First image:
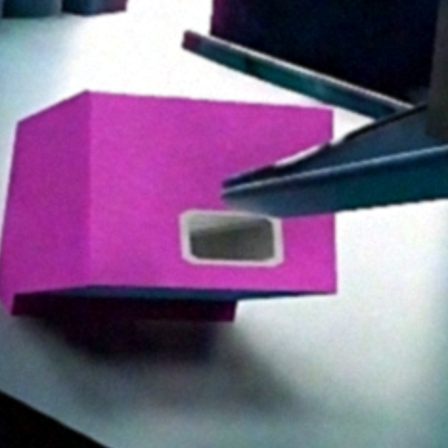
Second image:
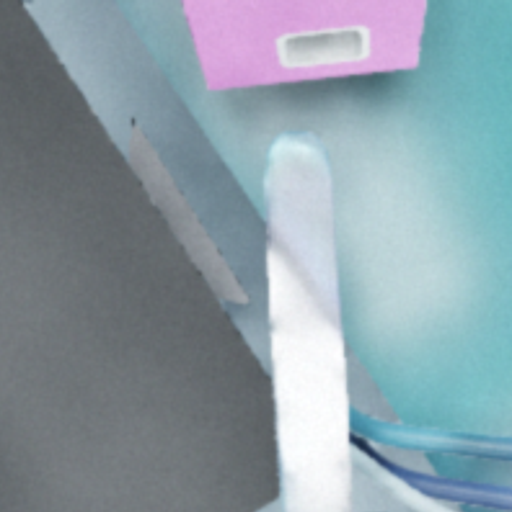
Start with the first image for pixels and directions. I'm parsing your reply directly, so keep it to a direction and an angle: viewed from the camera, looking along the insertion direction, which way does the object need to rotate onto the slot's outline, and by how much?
counterclockwise 10.1°

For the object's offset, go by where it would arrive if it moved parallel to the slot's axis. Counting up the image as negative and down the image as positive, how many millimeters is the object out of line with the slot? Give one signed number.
-4.1 mm

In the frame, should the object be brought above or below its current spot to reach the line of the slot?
Below

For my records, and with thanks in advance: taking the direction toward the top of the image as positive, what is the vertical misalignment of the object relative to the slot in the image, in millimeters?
+4.1 mm

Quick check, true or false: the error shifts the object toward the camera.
True

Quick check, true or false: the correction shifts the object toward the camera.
False

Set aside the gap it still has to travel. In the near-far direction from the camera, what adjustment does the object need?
Move it farther from the camera.
